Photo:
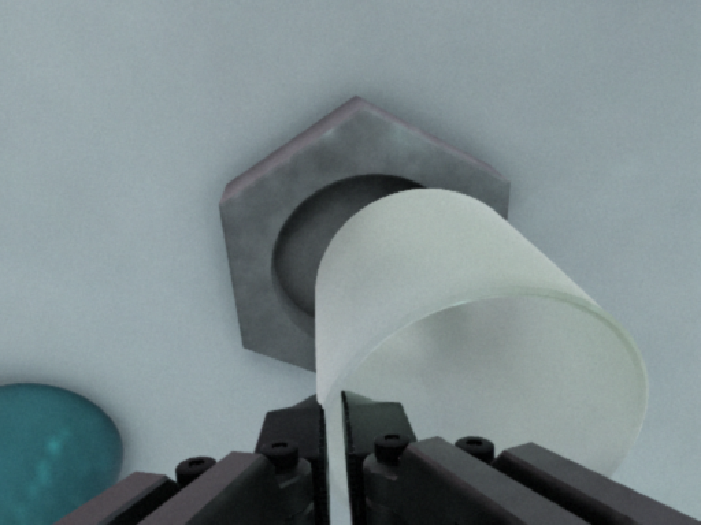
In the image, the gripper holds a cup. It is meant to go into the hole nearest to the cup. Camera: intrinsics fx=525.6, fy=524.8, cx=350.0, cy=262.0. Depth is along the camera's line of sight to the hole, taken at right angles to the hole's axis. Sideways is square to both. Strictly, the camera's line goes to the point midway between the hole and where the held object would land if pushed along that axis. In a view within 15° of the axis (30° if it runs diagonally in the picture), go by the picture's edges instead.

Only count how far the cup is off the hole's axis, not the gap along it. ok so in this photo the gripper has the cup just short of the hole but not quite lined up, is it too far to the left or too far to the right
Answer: too far to the right
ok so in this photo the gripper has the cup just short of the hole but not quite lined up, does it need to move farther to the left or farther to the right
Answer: farther to the left
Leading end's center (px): (417, 283)
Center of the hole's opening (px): (370, 269)
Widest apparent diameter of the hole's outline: 197 px
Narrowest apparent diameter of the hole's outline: 174 px
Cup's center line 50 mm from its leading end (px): (454, 366)
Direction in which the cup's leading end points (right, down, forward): [-0.10, -0.44, 0.89]
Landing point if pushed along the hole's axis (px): (407, 261)
